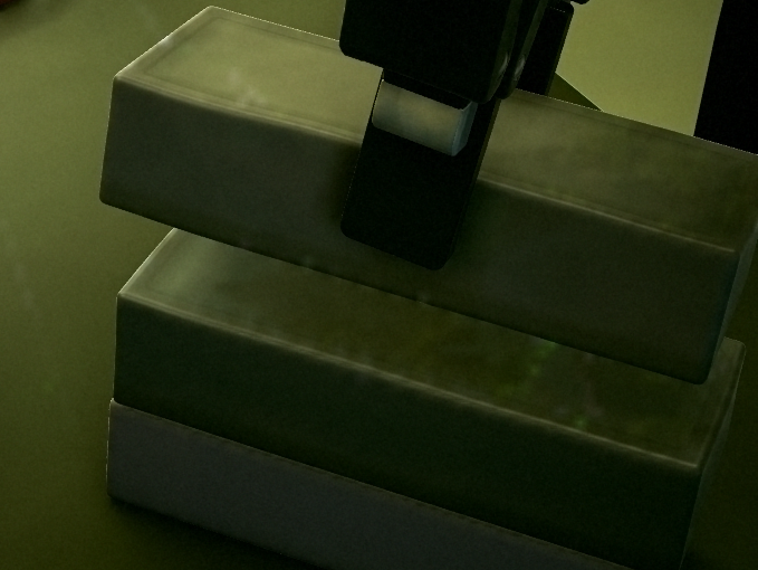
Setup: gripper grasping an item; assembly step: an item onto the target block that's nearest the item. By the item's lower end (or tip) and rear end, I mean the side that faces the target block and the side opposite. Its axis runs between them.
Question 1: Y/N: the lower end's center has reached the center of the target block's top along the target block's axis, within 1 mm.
no
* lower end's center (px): (425, 247)
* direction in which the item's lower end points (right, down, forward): [-0.15, 0.88, 0.46]
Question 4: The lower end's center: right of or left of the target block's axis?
left
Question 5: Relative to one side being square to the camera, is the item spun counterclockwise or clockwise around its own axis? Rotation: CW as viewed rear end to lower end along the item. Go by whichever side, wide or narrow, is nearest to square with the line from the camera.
clockwise
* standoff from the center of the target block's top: 18 mm
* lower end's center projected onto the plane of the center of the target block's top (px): (415, 321)
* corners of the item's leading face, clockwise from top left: (95, 208), (192, 126), (745, 286), (702, 392)
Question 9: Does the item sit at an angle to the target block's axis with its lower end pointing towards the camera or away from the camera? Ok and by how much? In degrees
towards, 6°
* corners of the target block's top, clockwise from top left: (210, 185), (752, 339), (702, 473), (113, 295)
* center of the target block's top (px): (436, 317)
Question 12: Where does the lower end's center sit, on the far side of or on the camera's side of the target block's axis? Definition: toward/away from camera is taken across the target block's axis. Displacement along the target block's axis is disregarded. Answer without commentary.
camera's side
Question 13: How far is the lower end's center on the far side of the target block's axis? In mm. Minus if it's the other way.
-3
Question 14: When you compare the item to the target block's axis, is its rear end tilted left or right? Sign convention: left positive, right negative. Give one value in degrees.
-2
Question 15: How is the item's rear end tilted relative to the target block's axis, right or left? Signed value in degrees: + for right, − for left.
+2
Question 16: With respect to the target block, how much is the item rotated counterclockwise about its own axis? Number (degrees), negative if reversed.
+1
